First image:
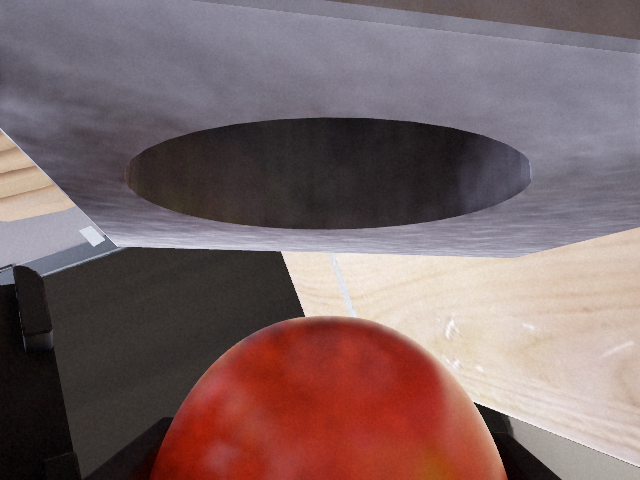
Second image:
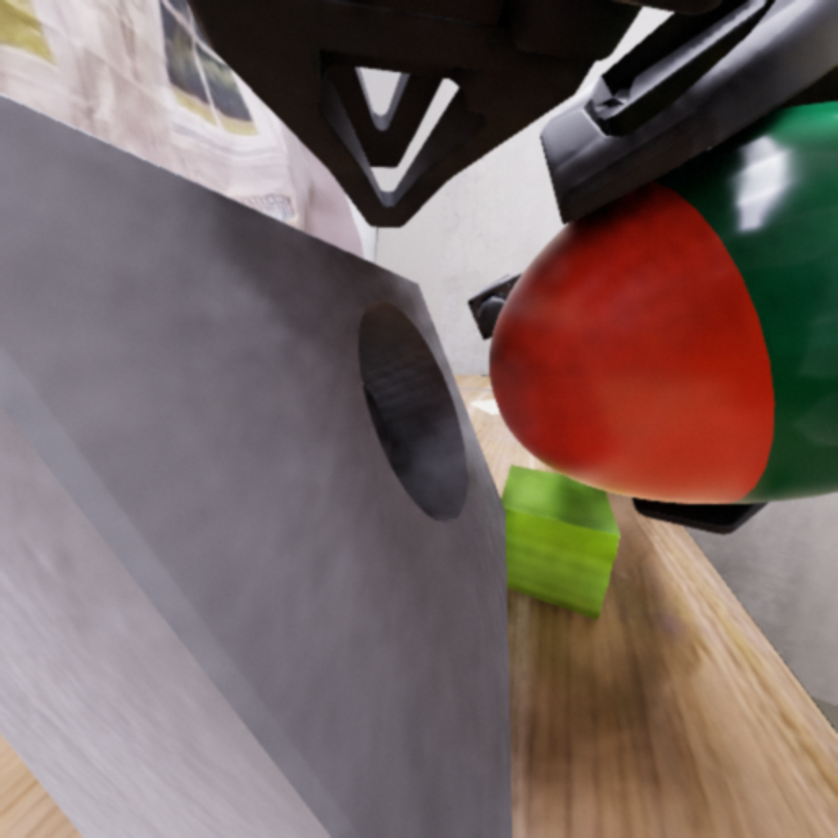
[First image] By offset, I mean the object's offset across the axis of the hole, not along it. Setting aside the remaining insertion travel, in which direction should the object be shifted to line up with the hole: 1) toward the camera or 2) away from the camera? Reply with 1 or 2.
1
